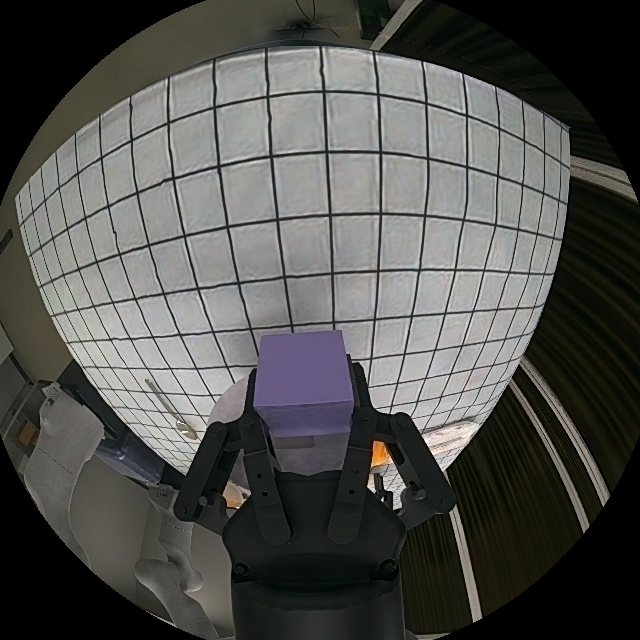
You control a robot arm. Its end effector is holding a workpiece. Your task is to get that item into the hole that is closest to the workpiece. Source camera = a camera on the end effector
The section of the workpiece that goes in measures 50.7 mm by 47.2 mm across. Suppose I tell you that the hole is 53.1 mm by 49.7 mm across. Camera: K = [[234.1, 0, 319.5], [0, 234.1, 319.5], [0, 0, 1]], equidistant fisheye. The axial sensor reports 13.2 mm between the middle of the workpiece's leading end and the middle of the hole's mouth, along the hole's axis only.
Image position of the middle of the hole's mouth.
(277, 419)
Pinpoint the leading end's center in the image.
(310, 404)
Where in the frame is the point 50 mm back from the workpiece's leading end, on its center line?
(303, 363)
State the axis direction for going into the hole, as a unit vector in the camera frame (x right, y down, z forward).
[0.07, 0.83, 0.55]
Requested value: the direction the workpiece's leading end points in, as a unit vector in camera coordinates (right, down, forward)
[0.05, 0.73, 0.69]
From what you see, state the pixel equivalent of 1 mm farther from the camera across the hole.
1.1
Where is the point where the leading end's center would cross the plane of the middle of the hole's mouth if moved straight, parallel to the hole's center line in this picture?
(312, 414)
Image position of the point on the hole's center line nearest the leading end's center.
(273, 409)
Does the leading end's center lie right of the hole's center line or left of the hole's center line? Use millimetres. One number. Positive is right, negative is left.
+26.1
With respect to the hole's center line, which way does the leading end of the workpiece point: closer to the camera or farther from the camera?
farther
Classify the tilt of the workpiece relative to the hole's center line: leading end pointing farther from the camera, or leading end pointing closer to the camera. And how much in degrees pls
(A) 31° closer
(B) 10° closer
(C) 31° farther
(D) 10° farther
D
